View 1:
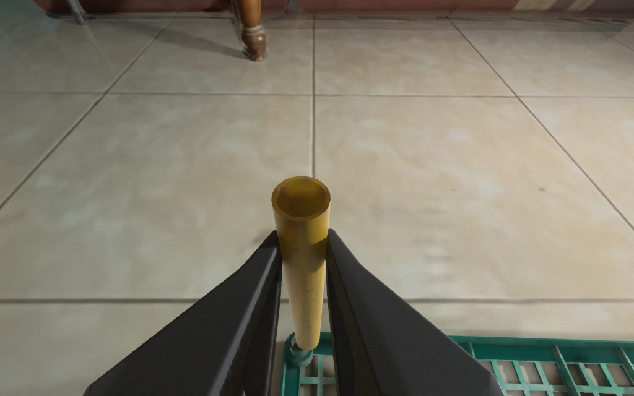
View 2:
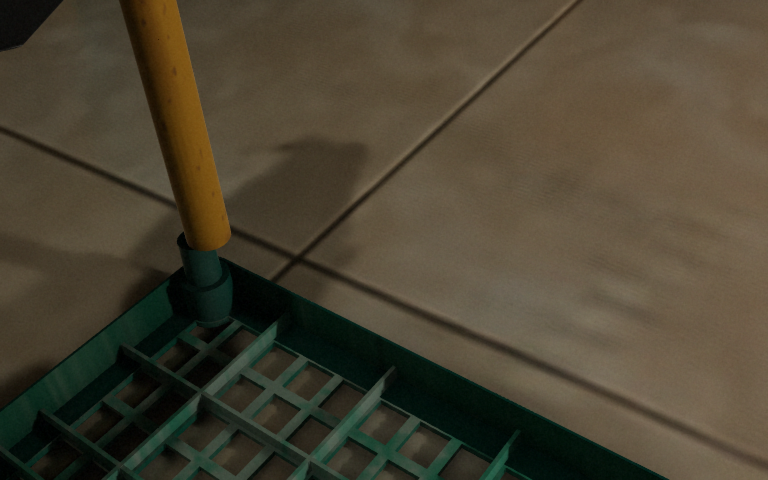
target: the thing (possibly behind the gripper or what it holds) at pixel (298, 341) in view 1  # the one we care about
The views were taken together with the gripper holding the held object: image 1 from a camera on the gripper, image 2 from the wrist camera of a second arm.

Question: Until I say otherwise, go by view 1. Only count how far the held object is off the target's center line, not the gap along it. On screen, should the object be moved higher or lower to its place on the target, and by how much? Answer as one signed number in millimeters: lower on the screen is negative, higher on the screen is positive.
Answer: -2.3 mm
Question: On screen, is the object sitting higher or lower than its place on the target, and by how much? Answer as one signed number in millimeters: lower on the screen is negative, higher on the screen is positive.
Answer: +2.3 mm
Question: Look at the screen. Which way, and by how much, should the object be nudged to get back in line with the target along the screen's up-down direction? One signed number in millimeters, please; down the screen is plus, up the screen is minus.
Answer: +2.3 mm
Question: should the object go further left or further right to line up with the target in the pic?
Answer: further left
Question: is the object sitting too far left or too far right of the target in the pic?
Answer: too far right
